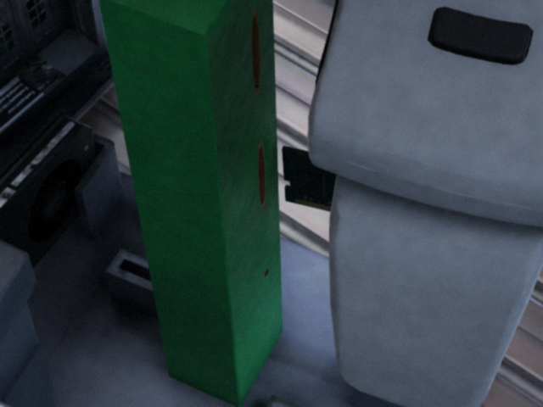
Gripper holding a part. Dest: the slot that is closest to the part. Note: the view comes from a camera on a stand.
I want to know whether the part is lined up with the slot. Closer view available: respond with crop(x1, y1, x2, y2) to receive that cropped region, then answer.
crop(230, 90, 360, 220)
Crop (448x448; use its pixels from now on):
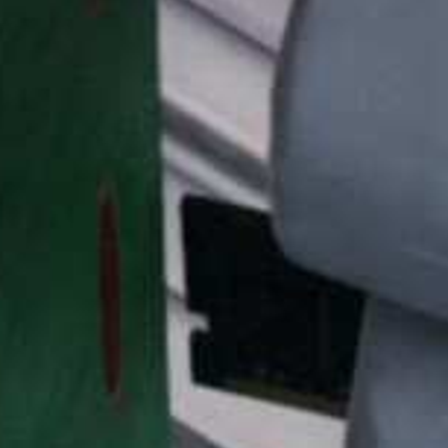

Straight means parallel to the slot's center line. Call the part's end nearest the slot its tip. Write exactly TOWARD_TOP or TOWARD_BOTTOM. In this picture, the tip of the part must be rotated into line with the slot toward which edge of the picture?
TOWARD_TOP

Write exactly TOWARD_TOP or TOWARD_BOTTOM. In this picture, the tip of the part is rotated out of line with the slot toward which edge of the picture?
TOWARD_BOTTOM

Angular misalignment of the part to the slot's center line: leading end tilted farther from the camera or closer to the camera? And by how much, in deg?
2 degrees closer

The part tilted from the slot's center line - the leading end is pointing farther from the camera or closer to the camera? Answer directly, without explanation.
closer

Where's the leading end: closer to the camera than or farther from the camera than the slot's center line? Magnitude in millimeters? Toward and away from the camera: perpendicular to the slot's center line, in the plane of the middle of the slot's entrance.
14.5 mm farther

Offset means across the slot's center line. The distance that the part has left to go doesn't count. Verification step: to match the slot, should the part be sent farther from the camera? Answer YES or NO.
NO

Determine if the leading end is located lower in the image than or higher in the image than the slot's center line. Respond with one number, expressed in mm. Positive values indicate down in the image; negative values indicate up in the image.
-3.4

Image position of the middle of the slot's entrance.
(110, 297)

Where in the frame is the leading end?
(186, 290)

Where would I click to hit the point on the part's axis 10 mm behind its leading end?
(283, 314)

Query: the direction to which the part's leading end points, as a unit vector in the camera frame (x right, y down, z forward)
[-0.95, -0.24, 0.22]

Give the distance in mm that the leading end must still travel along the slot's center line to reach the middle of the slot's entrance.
3.0 mm

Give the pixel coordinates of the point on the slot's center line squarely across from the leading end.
(137, 308)

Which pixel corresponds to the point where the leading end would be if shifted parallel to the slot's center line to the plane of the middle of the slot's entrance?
(159, 280)
